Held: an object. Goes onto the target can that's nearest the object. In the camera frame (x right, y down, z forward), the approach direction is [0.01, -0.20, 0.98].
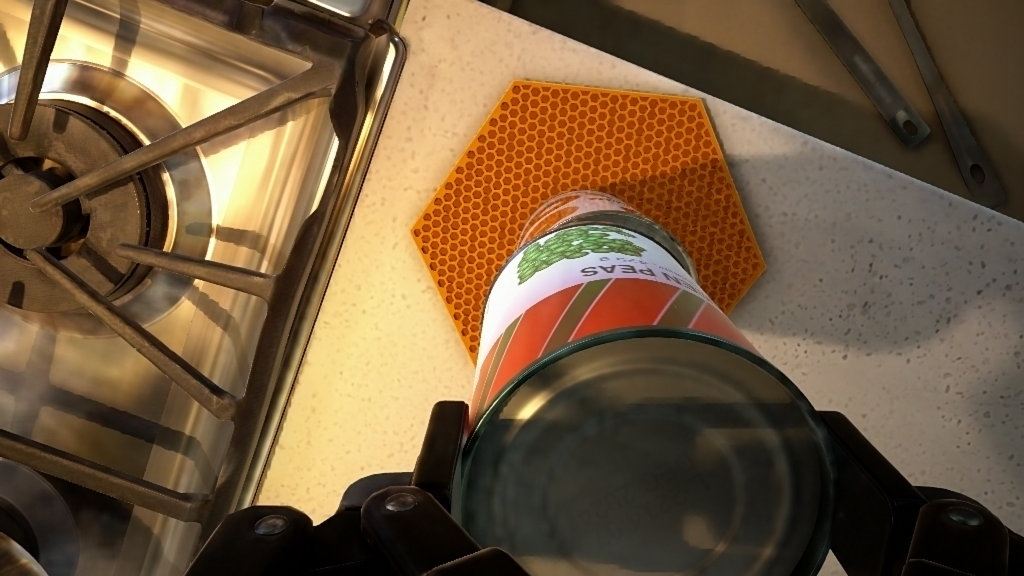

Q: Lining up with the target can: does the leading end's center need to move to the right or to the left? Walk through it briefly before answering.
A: Leading end at (590, 329), target can at (606, 304)
Gap along the axis ≈ 36.9 mm
Pushed straight on, it lands at (582, 305)
Its miss has a component of 24.4 px to the left
Scale that way ≈ 2.56 px/mm
Offset = 24.4 / 2.56 = 9.5 mm
Final answer: right

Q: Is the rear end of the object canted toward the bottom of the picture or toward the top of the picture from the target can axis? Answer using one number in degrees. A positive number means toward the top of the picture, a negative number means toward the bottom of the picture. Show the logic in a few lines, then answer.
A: Leading end at (590, 329)
50 mm back along its center line: (607, 387)
If it were straight, that would be at (607, 376)
The difference has a component of 11.0 px toward the bottom of the picture
At about 3.46 px/mm, that's 11.0 / 3.46 = 3.2 mm
Its rear end leans asin(3.2 / 50) = 4° that way, so its leading end points toward the top of the picture
Final answer: -4
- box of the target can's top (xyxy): [512, 210, 700, 394]
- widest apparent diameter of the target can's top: 189 px
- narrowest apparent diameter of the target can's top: 181 px
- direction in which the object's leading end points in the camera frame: [0.01, -0.26, 0.96]
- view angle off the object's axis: 19°
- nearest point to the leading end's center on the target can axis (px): (618, 328)
